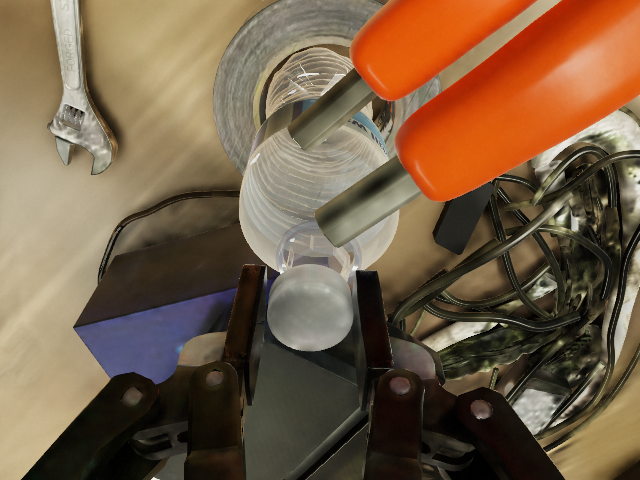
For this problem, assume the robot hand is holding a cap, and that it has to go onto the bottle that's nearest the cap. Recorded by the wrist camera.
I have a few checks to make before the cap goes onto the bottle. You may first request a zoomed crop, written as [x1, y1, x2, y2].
[270, 200, 430, 360]
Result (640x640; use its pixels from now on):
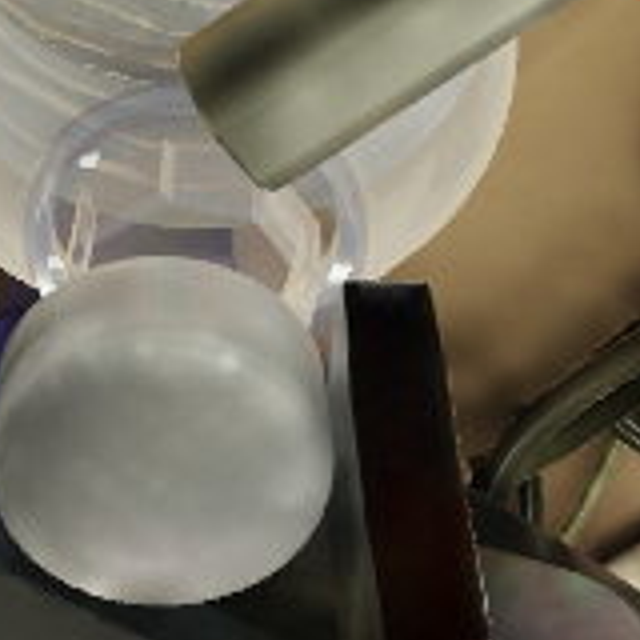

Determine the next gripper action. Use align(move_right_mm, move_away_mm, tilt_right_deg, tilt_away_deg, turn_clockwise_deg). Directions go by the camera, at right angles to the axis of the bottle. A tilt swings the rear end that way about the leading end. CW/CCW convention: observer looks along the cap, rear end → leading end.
align(1.9, -3.6, -1, 0, 0)

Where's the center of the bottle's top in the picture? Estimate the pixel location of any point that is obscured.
[188, 299]

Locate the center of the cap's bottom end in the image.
[160, 395]

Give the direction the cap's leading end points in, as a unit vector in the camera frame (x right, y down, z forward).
[0.00, -0.53, 0.85]

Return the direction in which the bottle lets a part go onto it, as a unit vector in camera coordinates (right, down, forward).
[0.02, -0.54, 0.84]

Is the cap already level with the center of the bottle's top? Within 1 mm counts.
no

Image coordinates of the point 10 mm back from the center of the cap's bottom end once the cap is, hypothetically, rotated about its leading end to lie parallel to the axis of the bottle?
[156, 478]

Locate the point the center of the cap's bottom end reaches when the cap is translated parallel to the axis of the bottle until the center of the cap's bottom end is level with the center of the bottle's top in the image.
[164, 333]

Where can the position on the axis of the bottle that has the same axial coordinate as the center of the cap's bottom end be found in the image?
[186, 360]
